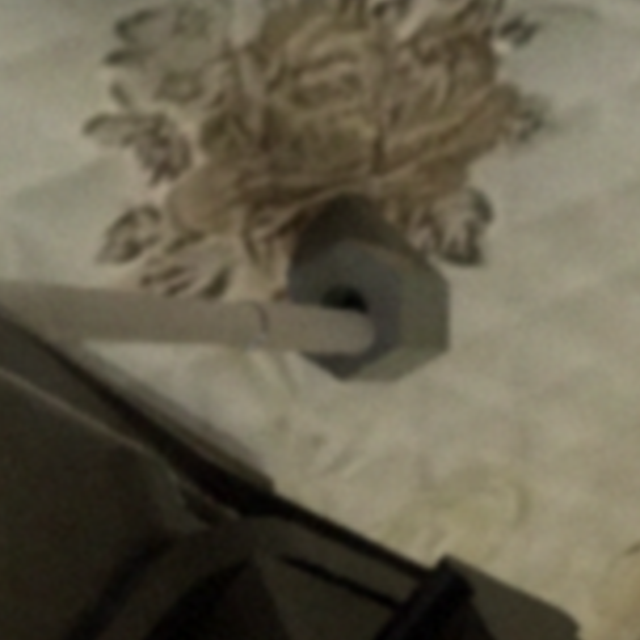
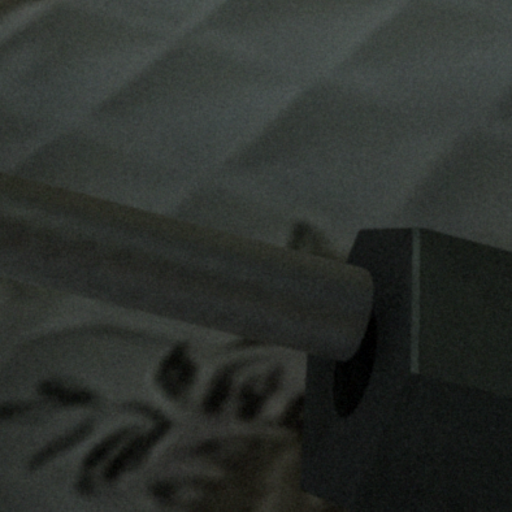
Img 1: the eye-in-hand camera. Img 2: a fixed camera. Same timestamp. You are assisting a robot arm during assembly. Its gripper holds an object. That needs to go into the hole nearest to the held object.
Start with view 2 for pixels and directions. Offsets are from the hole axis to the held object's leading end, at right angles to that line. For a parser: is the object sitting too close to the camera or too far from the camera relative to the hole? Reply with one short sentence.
It is too close to the camera.
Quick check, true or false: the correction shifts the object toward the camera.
False
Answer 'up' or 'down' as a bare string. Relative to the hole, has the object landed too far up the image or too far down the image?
up
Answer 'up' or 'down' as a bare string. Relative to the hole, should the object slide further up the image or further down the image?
down
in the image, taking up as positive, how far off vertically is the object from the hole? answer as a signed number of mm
+3.9 mm
